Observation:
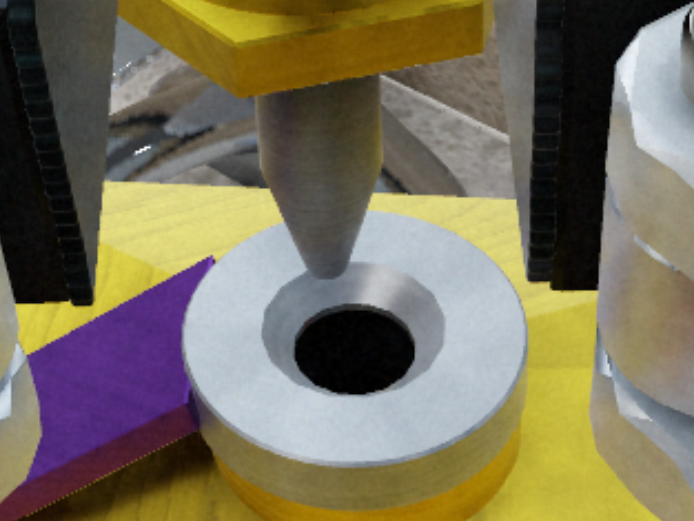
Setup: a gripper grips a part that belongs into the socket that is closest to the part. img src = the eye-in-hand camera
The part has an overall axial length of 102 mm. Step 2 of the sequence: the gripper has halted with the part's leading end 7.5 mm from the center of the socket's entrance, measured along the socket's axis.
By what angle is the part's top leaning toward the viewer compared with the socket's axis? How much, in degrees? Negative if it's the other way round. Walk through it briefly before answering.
If it were straight, the part would be seen about 45° from end-on
It's seen about 44° from end-on
Its top leans 45 - 44 = 1° toward the viewer, so its lower end points away from the viewer
Answer: 1
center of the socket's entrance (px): (352, 327)
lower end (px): (326, 264)
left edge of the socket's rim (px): (268, 330)
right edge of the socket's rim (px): (438, 323)
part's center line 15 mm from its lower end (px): (319, 132)
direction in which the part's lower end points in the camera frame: [0.08, 0.81, 0.57]
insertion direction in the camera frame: [0.09, 0.83, 0.55]
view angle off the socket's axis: 44 degrees
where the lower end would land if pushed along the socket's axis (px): (330, 326)
